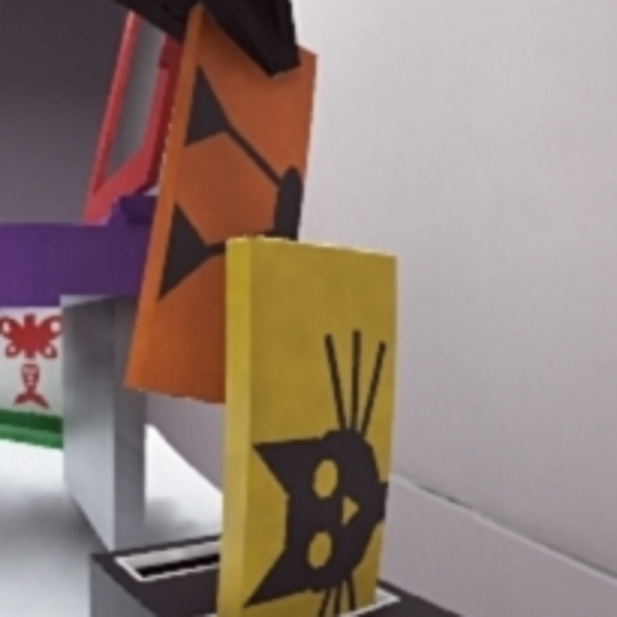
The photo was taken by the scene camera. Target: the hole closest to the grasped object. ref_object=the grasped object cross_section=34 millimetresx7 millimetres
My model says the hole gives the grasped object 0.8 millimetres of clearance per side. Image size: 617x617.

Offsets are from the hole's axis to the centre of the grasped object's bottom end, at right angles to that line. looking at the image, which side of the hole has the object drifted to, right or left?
left
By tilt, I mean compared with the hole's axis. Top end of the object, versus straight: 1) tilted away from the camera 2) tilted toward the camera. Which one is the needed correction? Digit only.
2
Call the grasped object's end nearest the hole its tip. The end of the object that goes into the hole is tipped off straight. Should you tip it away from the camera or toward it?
away
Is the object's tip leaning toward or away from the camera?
It's leaning toward the camera.
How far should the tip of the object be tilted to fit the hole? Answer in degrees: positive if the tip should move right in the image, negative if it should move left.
+9°
